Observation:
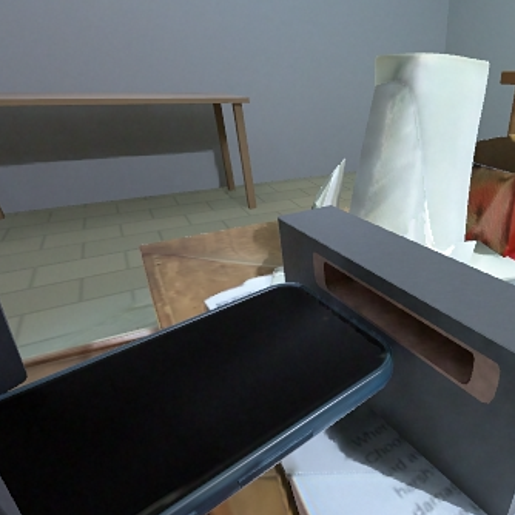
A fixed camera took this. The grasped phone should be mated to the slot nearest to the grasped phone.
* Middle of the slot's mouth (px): (384, 314)
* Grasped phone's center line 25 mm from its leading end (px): (294, 342)
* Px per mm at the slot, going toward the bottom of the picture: 2.6
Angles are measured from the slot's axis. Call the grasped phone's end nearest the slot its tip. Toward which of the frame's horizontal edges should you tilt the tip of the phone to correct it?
Toward the bottom edge
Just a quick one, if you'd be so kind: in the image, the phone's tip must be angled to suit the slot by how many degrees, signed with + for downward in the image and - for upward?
+4°
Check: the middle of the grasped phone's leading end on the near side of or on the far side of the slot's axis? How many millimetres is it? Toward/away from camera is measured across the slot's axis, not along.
26.8 mm to the far side
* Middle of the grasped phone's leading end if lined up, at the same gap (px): (378, 316)
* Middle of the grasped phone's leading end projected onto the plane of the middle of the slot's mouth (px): (348, 314)
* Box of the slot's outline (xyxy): [324, 261, 473, 384]
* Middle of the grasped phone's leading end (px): (342, 317)
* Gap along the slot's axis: 3.0 mm
